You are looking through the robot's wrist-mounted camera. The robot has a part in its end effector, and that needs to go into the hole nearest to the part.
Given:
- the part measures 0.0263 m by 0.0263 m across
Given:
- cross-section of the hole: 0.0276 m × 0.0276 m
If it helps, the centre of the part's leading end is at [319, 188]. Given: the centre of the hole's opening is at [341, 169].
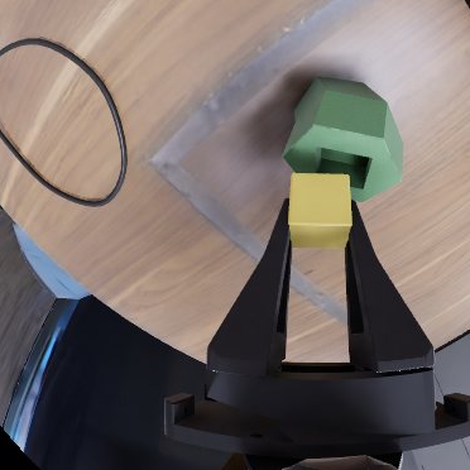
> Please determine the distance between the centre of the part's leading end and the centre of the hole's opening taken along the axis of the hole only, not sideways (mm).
14.2 mm

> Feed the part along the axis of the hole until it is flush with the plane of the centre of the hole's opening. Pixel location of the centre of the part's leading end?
[325, 166]

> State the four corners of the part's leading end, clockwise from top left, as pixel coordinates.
[291, 171], [349, 173], [343, 202], [293, 201]

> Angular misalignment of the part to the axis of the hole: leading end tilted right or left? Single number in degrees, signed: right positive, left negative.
-12

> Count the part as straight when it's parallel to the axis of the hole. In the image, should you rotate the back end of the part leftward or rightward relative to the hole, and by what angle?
Leftward, 12°

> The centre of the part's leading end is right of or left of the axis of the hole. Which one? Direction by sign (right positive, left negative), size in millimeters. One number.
-8.4

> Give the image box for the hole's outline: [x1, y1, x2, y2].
[314, 146, 372, 189]

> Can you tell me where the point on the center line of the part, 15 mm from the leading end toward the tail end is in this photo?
[319, 215]
